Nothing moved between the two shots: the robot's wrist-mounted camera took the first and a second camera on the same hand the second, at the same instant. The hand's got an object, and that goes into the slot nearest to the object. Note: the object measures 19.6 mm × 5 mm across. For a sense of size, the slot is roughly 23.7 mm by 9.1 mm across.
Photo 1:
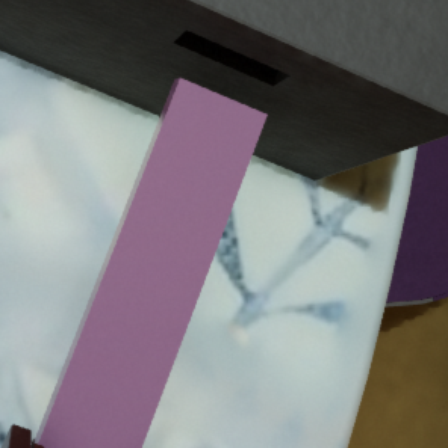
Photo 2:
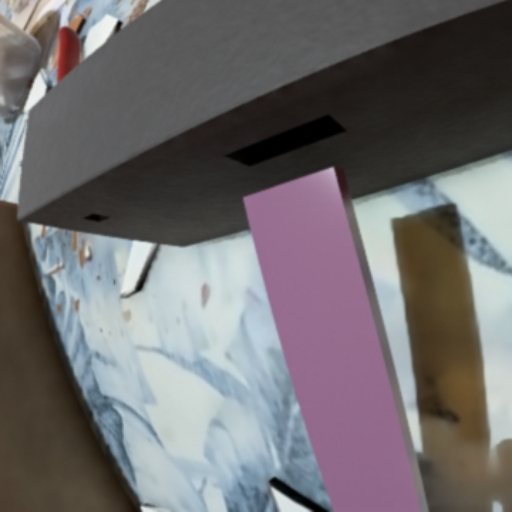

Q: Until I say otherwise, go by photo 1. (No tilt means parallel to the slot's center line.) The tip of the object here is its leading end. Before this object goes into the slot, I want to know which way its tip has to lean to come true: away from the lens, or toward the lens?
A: Away from the lens

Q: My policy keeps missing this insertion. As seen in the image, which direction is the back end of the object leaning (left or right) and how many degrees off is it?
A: Left, 3 degrees

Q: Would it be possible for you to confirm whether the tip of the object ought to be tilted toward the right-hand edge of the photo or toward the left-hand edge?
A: It ought to be tilted toward the left-hand edge.

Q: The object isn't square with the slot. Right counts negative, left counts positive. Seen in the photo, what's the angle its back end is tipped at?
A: 3°
